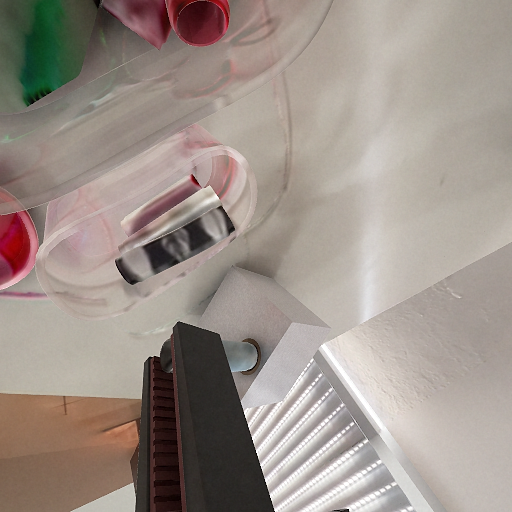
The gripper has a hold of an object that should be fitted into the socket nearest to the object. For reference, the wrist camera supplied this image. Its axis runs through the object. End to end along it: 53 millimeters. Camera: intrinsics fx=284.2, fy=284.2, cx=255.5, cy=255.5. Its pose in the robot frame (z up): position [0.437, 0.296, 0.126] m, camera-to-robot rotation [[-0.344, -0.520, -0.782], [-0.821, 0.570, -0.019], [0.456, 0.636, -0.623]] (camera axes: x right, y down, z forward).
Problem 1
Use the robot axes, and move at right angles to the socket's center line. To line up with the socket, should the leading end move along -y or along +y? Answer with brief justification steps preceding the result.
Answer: Move toward the bottom of the picture ≈ 0.1 mm, along [-0.23, 0.54, 0.81]
Move to the far side ≈ 4.3 mm, along [-0.31, 0.74, -0.59]
y: 0.1 × 0.54 + 4.3 × 0.74 = 3.2 mm
So: +y
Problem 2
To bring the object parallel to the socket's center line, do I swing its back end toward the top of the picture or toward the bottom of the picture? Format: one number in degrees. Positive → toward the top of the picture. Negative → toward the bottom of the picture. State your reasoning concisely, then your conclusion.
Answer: Leading end at [248, 356]
50 mm back along its center line: [174, 355]
If it were straight, that would be at [174, 356]
The difference has a component of 1.2 px toward the top of the picture
At about 2.41 px/mm, that's 1.2 / 2.41 = 0.5 mm
Its back end leans asin(0.5 / 50) = 1° that way, so its leading end points toward the bottom of the picture
So: -1
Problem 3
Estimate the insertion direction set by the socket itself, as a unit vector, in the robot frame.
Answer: [-0.92, -0.39, 0.00]
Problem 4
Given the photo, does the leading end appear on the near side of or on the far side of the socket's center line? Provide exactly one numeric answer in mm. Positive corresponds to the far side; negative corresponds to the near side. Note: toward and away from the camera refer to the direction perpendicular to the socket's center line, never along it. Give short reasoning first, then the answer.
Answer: Leading end at [248, 356], socket at [247, 356]
Gap along the axis ≈ 4.1 mm
Pushed straight in, it lands at [253, 356]
Its miss has a component of 5.6 px to the near side
Scale that way ≈ 1.3 px/mm
Offset = 5.6 / 1.3 = 4.3 mm
So: -4.3
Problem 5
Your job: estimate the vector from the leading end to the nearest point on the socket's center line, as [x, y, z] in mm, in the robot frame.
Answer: [-1.4, 3.2, -2.5]
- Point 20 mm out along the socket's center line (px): [223, 356]
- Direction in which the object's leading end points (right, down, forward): [0.63, 0.27, 0.73]
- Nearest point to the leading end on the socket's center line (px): [243, 356]
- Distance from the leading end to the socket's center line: 4.3 mm
